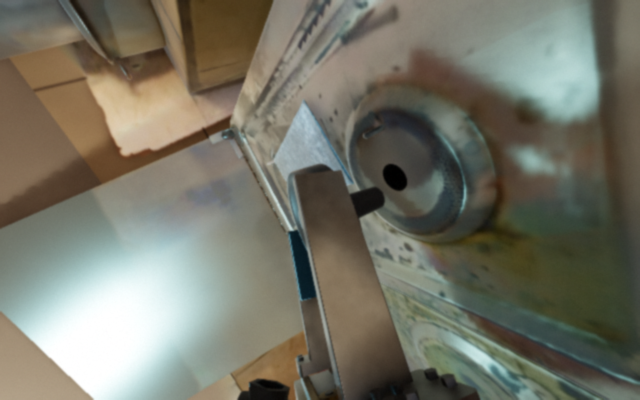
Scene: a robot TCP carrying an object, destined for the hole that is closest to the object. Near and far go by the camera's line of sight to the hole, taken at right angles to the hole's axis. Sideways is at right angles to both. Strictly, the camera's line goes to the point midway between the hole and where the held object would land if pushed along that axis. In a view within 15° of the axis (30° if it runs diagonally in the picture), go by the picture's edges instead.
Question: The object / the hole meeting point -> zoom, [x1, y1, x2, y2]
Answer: [330, 120, 450, 240]
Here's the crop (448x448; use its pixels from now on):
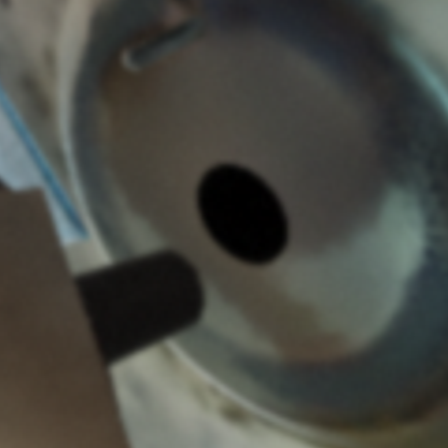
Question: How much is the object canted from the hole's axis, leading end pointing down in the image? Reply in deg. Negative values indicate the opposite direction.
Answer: +11
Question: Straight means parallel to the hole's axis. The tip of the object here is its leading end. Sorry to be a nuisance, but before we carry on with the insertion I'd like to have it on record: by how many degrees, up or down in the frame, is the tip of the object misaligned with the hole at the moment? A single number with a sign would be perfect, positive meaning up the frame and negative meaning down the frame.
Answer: -11°
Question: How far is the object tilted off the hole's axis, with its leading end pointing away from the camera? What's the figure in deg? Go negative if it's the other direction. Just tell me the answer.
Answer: -1
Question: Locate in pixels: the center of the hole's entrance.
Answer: [240, 215]
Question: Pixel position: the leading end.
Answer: [179, 286]
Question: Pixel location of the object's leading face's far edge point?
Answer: [160, 298]
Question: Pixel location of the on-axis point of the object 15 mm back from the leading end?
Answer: [110, 313]
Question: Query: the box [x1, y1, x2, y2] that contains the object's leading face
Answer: [154, 246, 207, 325]
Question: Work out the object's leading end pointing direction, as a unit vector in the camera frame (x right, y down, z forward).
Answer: [0.89, -0.32, 0.33]
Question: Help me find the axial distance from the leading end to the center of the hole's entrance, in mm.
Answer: 22 mm
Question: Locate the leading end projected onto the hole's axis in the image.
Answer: [160, 268]
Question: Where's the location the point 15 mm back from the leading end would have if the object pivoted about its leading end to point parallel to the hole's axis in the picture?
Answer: [120, 327]
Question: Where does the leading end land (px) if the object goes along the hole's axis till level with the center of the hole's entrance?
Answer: [259, 231]
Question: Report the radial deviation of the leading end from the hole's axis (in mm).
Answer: 5 mm
